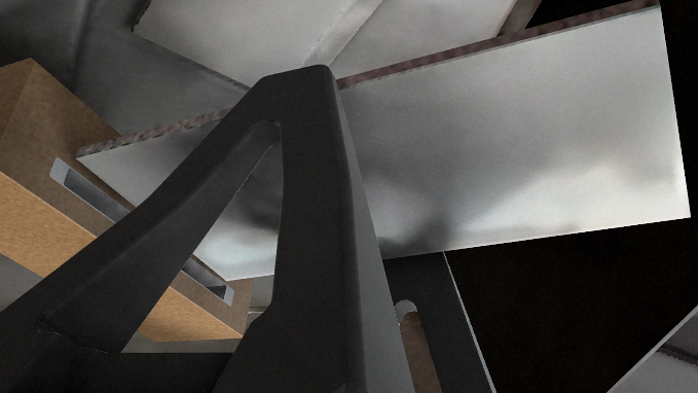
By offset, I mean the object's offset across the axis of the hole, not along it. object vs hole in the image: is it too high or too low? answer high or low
high
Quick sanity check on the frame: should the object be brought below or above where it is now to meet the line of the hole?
Below
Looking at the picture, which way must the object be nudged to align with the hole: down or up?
Down
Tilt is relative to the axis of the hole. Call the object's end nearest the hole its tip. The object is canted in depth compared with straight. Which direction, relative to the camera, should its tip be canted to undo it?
Away from the camera
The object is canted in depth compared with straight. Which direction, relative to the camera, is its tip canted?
Toward the camera
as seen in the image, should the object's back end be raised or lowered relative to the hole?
it should be lowered.
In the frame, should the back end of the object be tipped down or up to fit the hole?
down
